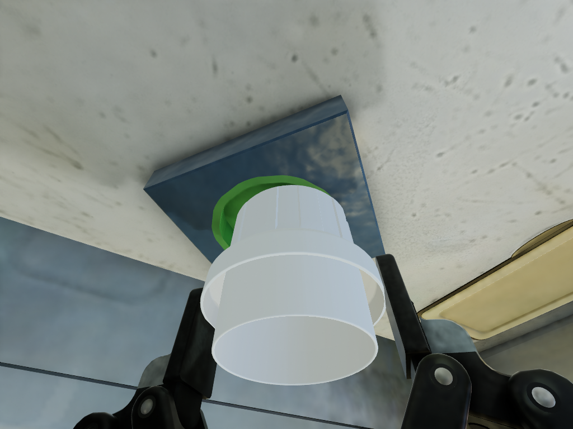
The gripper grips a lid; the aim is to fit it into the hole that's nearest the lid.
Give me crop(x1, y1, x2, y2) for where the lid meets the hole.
crop(190, 120, 460, 390)
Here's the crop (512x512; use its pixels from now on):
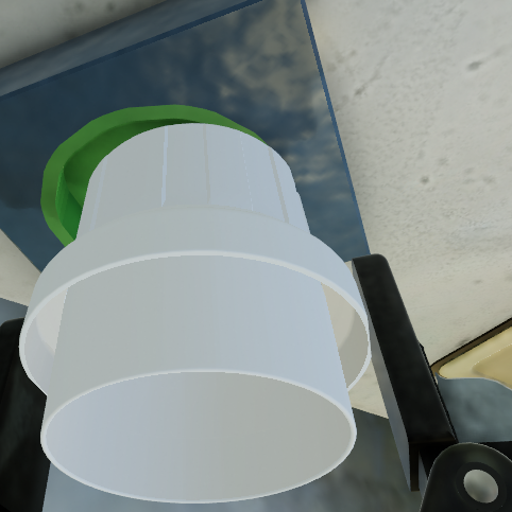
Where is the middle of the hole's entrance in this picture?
(164, 207)
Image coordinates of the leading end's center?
(191, 206)
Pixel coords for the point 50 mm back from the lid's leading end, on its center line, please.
(196, 374)
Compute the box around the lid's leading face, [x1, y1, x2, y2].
[87, 121, 297, 272]
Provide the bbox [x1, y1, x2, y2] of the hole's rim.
[55, 118, 273, 275]
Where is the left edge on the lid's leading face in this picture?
(86, 207)
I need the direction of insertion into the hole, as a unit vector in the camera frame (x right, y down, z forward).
[-0.02, -0.66, 0.75]
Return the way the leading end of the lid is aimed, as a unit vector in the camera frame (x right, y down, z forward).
[-0.01, -0.66, 0.75]
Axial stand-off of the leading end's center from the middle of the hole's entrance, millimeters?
3 mm
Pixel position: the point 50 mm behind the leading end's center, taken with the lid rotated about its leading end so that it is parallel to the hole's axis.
(199, 374)
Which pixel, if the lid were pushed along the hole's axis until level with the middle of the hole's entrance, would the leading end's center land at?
(191, 198)
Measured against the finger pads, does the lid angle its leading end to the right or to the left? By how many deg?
0°
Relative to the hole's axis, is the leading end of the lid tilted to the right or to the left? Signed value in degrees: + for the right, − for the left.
1
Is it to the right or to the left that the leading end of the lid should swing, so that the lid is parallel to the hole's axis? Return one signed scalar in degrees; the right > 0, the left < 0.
-1
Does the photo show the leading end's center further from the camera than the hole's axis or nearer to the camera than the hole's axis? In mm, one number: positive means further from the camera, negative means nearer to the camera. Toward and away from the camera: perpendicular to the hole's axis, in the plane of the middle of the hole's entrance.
-3
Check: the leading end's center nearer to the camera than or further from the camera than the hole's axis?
nearer
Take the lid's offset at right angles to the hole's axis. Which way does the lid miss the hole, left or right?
right
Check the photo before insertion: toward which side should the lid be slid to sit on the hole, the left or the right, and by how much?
The left, 8 mm
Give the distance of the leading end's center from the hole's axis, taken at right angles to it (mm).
8 mm
